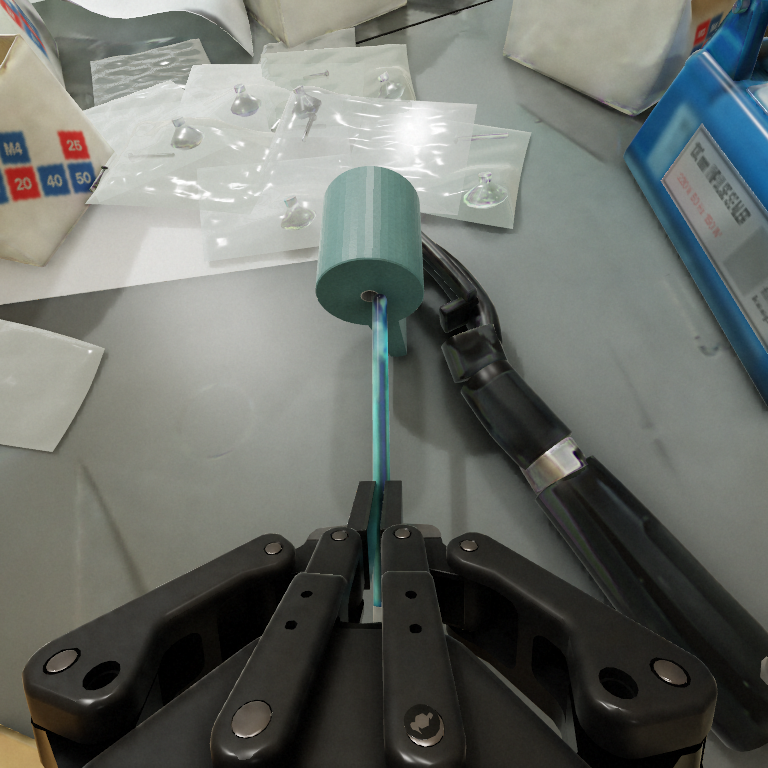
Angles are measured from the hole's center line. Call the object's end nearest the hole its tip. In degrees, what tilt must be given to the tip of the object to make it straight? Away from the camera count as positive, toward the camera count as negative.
+4.6°

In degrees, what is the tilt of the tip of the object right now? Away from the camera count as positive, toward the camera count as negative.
-4.6°

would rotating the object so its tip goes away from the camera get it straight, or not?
yes

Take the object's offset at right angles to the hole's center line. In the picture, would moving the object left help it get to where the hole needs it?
Yes

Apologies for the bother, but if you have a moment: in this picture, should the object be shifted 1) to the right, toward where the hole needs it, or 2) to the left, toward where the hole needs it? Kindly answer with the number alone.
2
